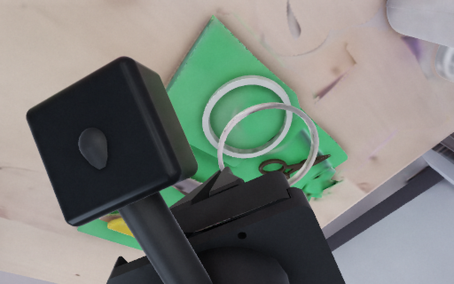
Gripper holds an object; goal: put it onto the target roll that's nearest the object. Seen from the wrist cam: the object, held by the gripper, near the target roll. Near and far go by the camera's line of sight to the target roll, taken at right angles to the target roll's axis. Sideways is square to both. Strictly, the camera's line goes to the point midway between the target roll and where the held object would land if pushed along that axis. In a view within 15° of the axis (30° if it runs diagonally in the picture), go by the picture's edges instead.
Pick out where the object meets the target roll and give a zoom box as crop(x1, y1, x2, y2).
crop(180, 50, 360, 230)
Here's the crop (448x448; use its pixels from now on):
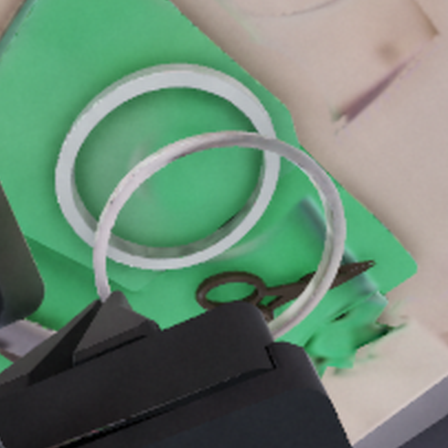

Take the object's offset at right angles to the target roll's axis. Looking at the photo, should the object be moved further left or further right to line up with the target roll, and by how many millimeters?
Further left, 5 mm

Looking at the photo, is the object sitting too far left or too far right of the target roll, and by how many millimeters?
Too far right, 5 mm

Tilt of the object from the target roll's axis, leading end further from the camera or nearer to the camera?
further

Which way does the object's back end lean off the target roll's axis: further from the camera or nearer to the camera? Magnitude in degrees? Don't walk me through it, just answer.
10 degrees nearer

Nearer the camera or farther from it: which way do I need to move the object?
Nearer the camera.

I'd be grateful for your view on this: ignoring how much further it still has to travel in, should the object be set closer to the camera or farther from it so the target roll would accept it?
closer
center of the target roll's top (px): [169, 181]
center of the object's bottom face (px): [215, 253]
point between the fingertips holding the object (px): [115, 309]
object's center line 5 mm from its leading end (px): [218, 260]
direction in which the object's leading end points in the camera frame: [-0.05, -0.42, 0.90]
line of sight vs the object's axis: 30 degrees
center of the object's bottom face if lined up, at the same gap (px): [193, 238]
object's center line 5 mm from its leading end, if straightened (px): [219, 261]
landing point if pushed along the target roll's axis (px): [189, 195]
